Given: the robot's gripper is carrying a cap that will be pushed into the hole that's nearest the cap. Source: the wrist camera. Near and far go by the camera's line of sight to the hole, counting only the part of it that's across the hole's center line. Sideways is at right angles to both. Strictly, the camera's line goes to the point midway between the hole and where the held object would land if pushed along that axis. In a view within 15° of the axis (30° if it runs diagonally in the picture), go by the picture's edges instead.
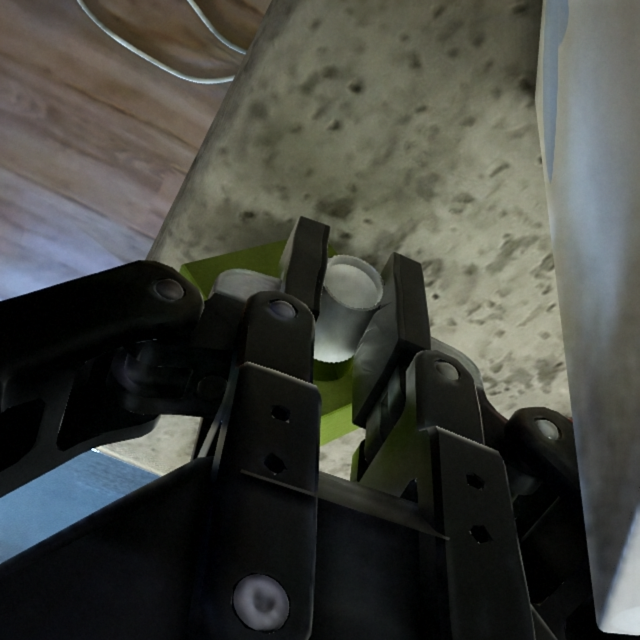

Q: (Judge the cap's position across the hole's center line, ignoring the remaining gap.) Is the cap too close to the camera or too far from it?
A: Too close

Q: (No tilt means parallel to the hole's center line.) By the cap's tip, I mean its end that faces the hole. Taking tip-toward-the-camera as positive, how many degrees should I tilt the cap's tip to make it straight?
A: 4 degrees

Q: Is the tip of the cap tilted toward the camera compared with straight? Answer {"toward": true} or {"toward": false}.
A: {"toward": false}
